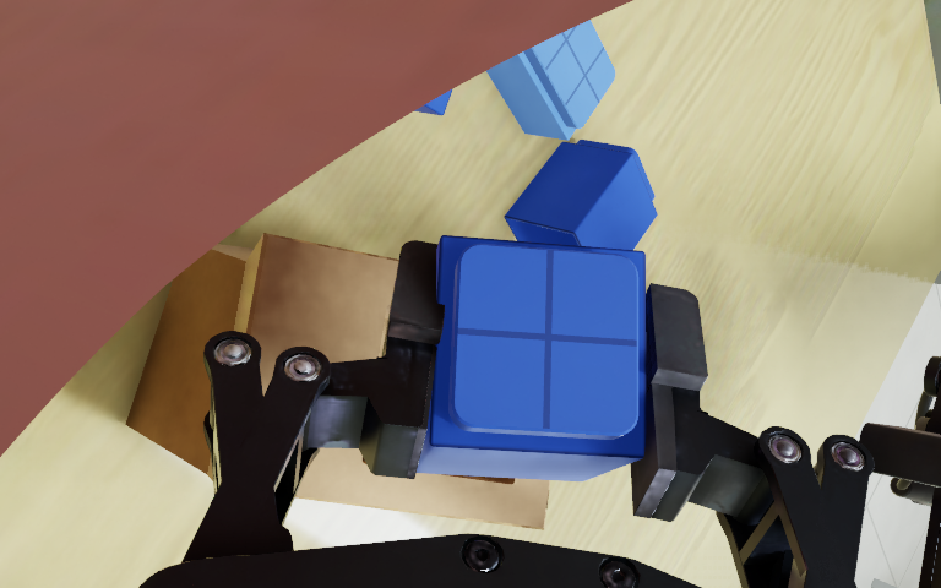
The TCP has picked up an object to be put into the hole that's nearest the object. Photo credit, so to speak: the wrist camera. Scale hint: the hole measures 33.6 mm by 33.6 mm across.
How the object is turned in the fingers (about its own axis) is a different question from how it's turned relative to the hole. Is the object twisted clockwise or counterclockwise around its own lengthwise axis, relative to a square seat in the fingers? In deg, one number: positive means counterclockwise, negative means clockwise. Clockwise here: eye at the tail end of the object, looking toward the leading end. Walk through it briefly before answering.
Across its leading end, its midline runs from (414, 383) to (586, 394)
Square in the fingers, that would run from (415, 374) to (586, 403)
So it's rolled about 6° counterclockwise
So: 6

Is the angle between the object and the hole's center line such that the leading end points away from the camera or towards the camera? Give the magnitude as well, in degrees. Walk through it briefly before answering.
Leading end at (501, 389)
30 mm back along its center line: (531, 356)
If it were straight, that would be at (564, 385)
The difference has a component of 29.0 px towards the camera
At about 6.08 px/mm, that's 29.0 / 6.08 = 4.8 mm
Its tail end leans asin(4.8 / 30) = 9° that way, so its leading end points away from the camera
So: 9° away

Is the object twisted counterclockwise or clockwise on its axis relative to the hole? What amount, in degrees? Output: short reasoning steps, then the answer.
Across its leading end, its midline runs from (414, 383) to (586, 394)
Matched to the hole, that would run from (415, 377) to (586, 401)
So it's rolled about 4° counterclockwise
So: 4° counterclockwise

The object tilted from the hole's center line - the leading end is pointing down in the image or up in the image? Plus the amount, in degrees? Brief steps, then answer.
Leading end at (501, 389)
30 mm back along its center line: (531, 356)
If it were straight, that would be at (564, 385)
The difference has a component of 31.4 px up in the image
At about 6.53 px/mm, that's 31.4 / 6.53 = 4.8 mm
Its tail end leans asin(4.8 / 30) = 9° that way, so its leading end points down in the image
So: 9° down

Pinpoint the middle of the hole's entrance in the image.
(451, 395)

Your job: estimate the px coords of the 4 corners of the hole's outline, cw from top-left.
(387, 303), (535, 330), (514, 484), (361, 463)

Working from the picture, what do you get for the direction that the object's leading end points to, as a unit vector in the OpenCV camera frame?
[-0.12, 0.26, 0.96]

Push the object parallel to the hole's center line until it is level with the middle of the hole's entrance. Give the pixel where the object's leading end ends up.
(450, 392)
